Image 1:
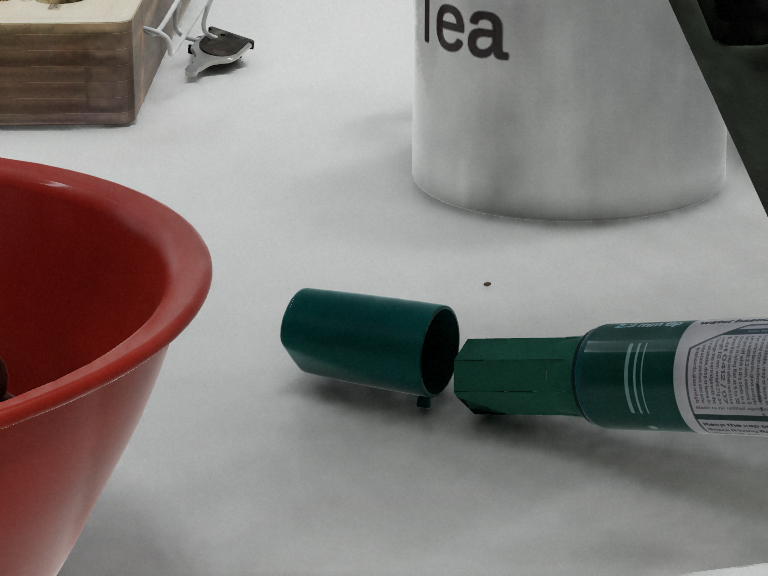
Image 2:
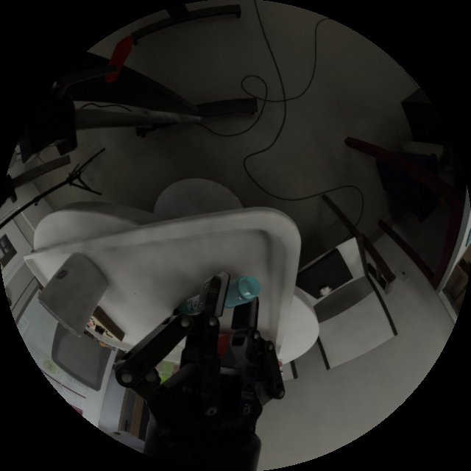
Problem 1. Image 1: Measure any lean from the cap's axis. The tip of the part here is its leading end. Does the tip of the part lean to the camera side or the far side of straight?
It leans to the far side, by 14°.
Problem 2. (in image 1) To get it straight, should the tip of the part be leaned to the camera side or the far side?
Lean it 14° to the camera side.
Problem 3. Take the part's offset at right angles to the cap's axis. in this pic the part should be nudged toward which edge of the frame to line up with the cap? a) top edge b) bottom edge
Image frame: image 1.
a
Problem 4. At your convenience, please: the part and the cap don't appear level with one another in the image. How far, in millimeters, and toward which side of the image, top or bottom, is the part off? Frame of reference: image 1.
Toward the bottom, 3.6 mm
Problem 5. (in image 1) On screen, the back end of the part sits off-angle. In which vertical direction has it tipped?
Up
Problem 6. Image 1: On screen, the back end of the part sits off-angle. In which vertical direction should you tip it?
Down
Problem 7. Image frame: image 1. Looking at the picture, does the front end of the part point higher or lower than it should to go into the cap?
lower
